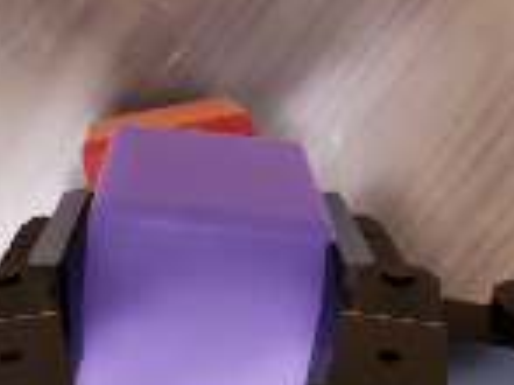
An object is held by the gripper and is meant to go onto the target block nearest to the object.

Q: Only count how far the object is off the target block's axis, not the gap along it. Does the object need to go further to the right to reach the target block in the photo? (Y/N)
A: N
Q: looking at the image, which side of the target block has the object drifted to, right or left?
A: right
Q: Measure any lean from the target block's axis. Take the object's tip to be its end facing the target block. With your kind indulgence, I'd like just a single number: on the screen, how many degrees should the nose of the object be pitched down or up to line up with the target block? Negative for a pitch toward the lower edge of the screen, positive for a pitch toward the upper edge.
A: -12°
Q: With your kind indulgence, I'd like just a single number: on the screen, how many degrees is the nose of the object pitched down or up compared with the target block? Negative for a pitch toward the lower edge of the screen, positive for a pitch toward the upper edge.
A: +12°
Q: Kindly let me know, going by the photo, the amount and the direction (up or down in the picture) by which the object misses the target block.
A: Up, 2.0 mm
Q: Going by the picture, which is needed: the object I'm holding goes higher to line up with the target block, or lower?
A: lower
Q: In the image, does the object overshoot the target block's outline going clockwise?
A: Yes.
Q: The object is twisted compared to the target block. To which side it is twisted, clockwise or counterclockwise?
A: Clockwise
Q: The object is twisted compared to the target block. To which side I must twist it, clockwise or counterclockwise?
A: Counterclockwise
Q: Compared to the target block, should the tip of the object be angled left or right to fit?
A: Left.
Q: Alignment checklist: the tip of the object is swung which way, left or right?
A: right
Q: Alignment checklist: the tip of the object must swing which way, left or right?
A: left
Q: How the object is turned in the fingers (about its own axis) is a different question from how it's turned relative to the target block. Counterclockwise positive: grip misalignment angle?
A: -7°
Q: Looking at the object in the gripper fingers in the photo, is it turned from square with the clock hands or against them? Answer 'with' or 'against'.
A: with
